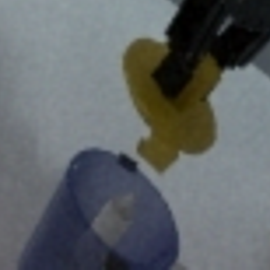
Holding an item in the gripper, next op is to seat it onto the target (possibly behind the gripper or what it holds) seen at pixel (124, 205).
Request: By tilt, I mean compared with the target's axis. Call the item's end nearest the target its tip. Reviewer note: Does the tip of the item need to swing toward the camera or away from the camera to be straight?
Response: The tip needs to swing 5° toward the camera.
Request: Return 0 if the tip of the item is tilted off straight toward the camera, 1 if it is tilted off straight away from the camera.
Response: 1
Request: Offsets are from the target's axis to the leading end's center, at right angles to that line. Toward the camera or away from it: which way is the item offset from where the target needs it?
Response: Away
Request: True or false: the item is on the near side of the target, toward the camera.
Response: False
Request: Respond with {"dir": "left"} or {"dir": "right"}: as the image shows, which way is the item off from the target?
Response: {"dir": "left"}
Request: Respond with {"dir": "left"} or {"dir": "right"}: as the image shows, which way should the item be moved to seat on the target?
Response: {"dir": "right"}
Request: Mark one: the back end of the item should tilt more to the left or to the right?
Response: left
